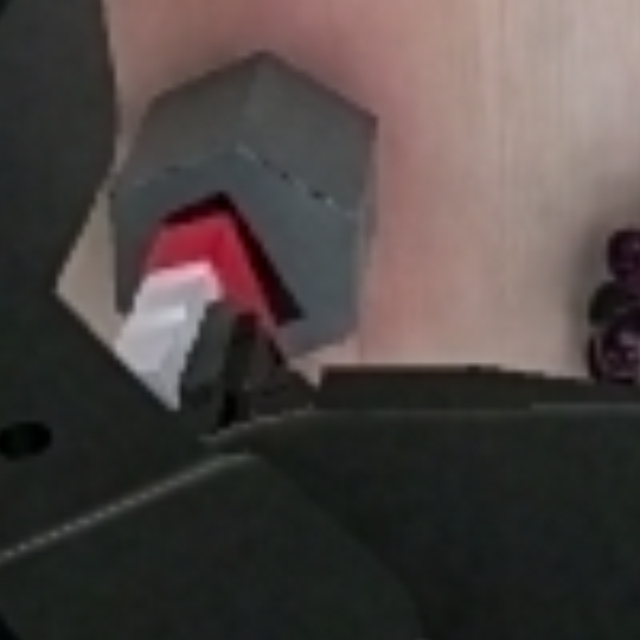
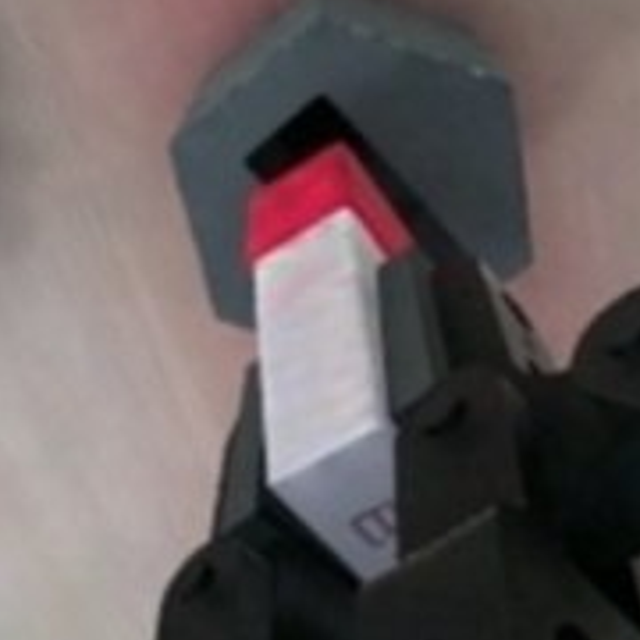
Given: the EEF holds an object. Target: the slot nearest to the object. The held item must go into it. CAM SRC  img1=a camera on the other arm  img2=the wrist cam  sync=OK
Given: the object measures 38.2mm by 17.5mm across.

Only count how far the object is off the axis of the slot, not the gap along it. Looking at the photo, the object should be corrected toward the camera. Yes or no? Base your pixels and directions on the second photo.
Yes
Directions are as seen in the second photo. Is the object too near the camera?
No
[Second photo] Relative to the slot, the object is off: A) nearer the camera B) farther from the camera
B
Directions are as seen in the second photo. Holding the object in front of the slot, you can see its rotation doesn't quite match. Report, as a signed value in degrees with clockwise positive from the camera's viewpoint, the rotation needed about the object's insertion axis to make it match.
-8 degrees
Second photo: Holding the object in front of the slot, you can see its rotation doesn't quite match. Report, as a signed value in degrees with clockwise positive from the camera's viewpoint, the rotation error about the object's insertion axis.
+8 degrees
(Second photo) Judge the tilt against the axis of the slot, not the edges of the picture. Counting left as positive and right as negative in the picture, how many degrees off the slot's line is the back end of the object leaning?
-2°
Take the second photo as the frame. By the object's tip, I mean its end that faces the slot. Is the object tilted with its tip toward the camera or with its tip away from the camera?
It's tilted 3° with its tip toward the camera.
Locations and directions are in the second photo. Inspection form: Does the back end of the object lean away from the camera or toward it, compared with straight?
The back end leans 3° away from the camera.
